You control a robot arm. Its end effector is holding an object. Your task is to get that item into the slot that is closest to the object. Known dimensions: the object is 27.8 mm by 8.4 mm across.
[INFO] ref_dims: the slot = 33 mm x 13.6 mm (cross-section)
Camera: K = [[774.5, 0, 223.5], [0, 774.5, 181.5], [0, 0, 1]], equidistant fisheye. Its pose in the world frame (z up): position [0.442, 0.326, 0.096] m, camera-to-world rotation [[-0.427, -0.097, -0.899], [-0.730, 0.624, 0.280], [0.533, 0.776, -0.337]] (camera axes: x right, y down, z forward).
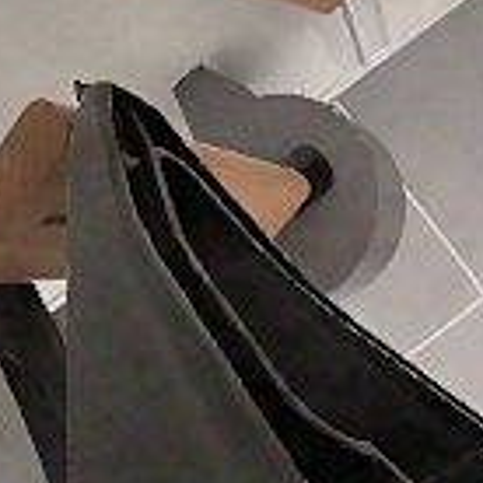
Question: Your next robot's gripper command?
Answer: Roll the object 11° clockwise, as seen from its tail end. Move the object 5 mm up in the image and 2 mm farther from the camera. Then slide it straight in.
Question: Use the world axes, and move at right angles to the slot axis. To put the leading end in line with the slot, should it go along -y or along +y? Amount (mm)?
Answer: -y, 2 mm
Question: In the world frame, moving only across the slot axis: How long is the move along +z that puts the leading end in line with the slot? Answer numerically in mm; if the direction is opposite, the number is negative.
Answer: -5
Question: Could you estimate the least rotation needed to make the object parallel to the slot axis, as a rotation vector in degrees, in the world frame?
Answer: [0, 1, 0]
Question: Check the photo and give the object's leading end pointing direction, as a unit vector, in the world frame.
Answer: [-1.00, 0.00, -0.02]
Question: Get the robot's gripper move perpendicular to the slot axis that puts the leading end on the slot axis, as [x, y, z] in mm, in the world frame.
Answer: [0.0, -2.3, -5.1]
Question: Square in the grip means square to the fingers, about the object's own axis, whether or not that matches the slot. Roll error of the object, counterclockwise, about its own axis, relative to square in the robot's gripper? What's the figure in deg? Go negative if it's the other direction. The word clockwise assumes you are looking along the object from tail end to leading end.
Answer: 13
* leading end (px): (264, 221)
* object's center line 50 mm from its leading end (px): (158, 210)
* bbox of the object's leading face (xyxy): [222, 169, 308, 271]
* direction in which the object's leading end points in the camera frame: [0.42, 0.08, 0.90]
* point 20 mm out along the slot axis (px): (240, 193)
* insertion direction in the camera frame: [0.43, 0.10, 0.90]
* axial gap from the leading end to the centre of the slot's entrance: 9 mm
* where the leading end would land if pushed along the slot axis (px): (278, 223)
